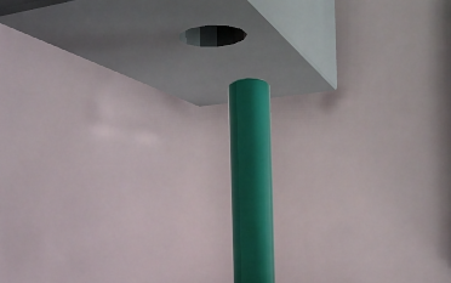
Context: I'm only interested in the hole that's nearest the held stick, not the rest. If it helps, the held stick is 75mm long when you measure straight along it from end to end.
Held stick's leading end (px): [248, 83]
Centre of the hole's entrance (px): [212, 36]
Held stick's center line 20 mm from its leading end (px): [253, 250]
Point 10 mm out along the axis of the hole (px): [215, 116]
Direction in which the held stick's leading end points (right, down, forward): [-0.03, -1.00, 0.03]
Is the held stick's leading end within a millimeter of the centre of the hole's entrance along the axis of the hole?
No
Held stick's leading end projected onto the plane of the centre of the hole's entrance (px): [246, 25]
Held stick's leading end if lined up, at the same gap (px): [214, 91]
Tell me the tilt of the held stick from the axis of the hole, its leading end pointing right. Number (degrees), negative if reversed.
0
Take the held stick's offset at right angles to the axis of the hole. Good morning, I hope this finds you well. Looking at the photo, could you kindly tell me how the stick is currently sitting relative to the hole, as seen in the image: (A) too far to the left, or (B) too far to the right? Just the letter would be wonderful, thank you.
B
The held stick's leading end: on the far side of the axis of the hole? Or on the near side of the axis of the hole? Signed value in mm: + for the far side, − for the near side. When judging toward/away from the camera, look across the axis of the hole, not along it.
-4
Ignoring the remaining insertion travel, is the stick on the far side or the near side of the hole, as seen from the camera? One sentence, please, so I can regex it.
It is on the near side.
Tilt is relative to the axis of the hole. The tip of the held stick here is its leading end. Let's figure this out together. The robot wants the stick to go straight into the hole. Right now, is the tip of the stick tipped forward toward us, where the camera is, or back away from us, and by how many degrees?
Back away from us, 4 degrees.
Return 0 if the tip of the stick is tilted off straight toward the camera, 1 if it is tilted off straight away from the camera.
1
